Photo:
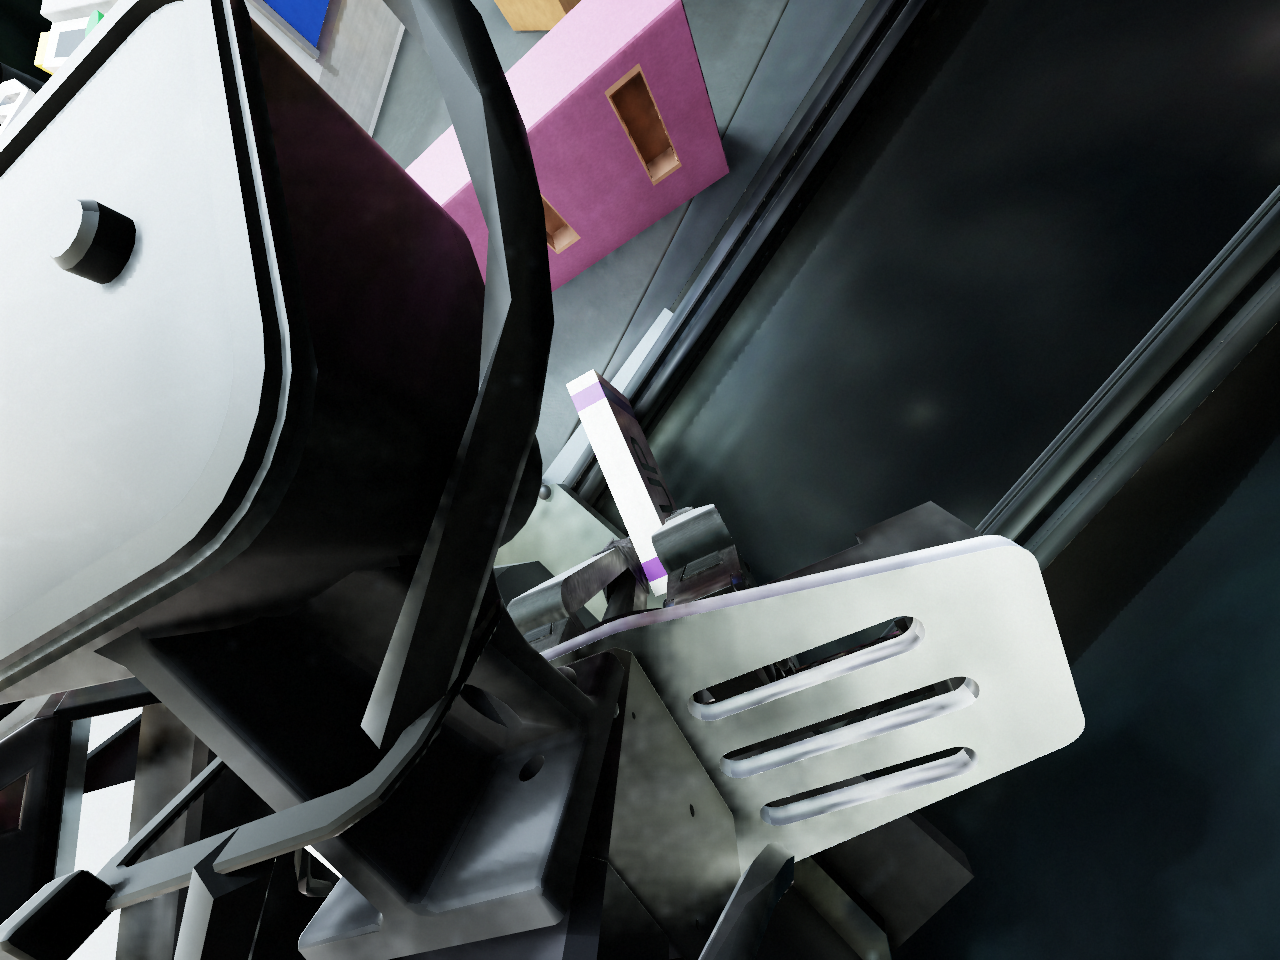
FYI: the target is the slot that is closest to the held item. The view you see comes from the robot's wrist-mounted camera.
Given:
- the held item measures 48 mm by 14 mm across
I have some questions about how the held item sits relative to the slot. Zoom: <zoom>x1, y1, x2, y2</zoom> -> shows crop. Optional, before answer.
<zoom>310, 110, 800, 600</zoom>
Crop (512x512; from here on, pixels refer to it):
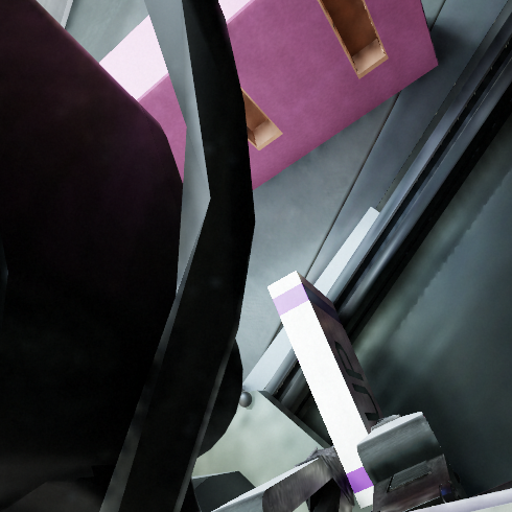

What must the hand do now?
Tilt the held item's rear end 5° left, pivoting on its leading end. Turn it 8° counterclockwise, as seen from its rear end. Move the held item 0.75 cm to the near side. Then slide it straight in.

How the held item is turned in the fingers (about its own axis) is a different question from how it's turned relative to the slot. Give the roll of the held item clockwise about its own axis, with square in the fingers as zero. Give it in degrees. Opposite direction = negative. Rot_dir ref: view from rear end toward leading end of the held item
0

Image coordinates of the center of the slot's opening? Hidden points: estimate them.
(240, 110)

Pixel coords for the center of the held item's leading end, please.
(302, 294)

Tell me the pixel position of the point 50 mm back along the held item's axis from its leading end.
(345, 393)

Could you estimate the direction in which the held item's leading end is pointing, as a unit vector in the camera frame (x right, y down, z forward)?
[-0.39, -0.90, 0.18]

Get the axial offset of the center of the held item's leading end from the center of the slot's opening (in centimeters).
9.82 cm

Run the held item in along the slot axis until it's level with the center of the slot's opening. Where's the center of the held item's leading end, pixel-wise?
(244, 122)
